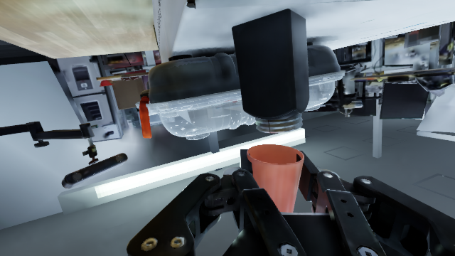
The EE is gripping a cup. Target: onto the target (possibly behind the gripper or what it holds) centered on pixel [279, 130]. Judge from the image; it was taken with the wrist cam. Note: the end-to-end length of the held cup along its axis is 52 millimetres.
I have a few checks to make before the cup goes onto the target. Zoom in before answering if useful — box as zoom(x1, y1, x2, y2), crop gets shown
zoom(210, 90, 340, 220)
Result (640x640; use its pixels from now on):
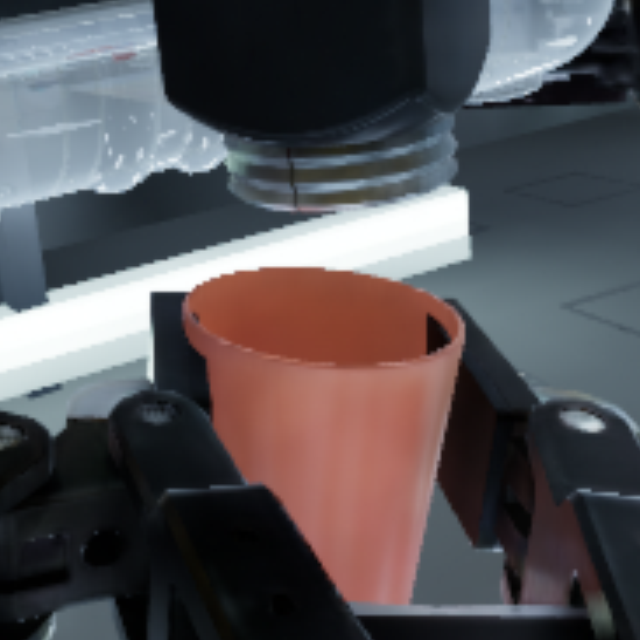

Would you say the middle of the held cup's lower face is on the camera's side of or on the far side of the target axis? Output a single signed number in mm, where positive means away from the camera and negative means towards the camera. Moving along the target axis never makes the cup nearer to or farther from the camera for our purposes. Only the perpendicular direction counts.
+3.2

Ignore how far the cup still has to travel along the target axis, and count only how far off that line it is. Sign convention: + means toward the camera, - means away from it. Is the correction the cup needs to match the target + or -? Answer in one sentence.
The correction is +.

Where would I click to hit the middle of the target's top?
(344, 198)

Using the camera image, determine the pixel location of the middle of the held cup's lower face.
(320, 307)

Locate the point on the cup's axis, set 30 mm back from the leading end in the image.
(310, 492)

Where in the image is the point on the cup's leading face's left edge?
(181, 297)

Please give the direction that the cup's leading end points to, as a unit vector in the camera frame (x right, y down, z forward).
[0.00, -0.97, -0.23]

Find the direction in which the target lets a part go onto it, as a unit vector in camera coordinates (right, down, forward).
[-0.14, -0.97, -0.22]

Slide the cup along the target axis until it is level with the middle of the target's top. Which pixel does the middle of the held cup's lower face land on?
(309, 195)
